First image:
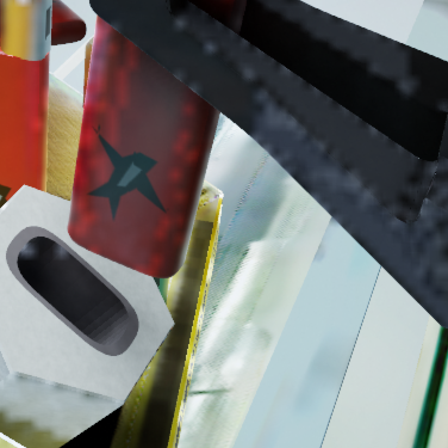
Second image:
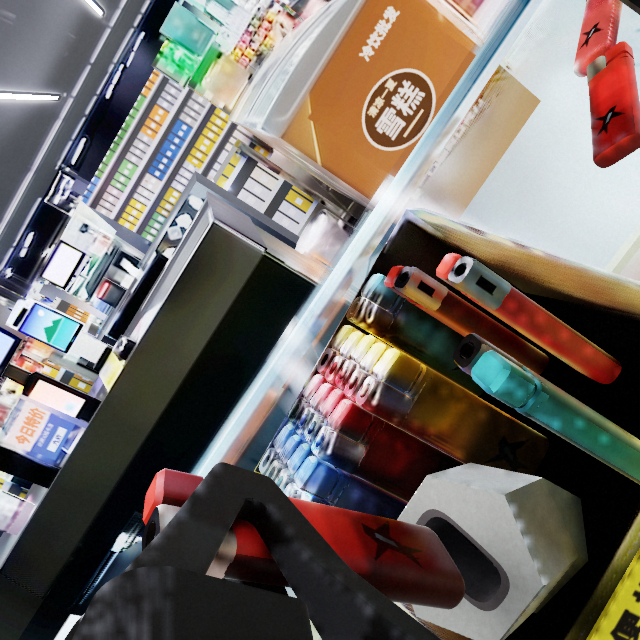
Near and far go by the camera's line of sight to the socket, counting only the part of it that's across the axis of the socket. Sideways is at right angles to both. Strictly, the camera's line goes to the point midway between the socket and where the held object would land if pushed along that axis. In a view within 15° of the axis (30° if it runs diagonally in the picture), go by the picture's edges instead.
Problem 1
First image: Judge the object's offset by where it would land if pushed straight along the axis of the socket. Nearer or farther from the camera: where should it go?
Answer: nearer

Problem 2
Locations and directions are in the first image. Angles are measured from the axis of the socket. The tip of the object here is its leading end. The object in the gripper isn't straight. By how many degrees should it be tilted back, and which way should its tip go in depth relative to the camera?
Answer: 5°, tip toward the camera

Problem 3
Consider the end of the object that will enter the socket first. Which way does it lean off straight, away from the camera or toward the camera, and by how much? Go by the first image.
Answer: Away from the camera, 5°

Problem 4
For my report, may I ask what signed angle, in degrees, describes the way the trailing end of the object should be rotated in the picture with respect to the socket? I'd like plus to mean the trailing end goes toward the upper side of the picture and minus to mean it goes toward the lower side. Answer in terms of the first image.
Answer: -28°
